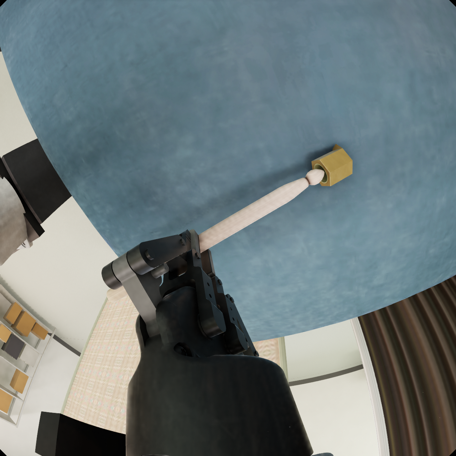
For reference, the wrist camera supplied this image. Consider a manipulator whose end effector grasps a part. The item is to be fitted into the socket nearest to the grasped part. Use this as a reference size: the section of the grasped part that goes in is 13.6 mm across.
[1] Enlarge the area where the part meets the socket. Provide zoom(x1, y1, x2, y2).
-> zoom(270, 130, 370, 230)
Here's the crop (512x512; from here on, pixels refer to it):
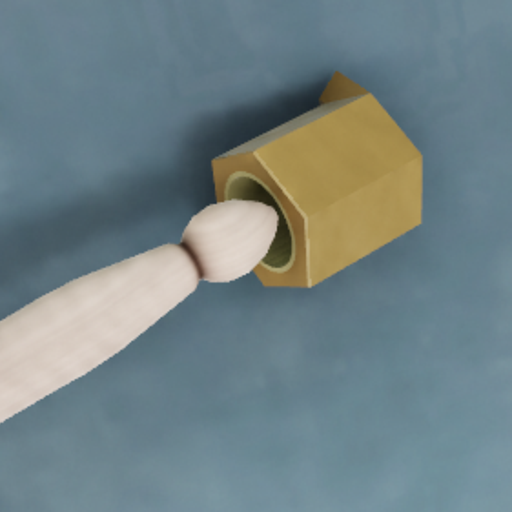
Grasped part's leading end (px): (275, 212)
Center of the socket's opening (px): (259, 222)
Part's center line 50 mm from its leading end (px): (45, 348)
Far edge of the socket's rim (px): (238, 233)
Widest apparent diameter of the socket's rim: 100 px
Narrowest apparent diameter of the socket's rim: 48 px
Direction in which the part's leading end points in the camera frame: [0.86, -0.51, -0.07]
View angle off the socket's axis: 60°
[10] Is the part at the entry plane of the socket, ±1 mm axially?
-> Yes
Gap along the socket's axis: 0.3 mm
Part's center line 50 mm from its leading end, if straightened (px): (47, 334)
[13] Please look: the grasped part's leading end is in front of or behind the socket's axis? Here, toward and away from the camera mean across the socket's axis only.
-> In front
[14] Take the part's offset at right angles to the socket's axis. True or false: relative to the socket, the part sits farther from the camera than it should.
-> False
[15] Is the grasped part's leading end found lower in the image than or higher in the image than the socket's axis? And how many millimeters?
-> Higher, 0.3 mm
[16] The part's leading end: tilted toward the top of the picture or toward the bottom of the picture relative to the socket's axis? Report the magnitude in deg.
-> Up, 2°
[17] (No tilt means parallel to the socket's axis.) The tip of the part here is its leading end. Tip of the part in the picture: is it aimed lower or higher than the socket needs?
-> higher
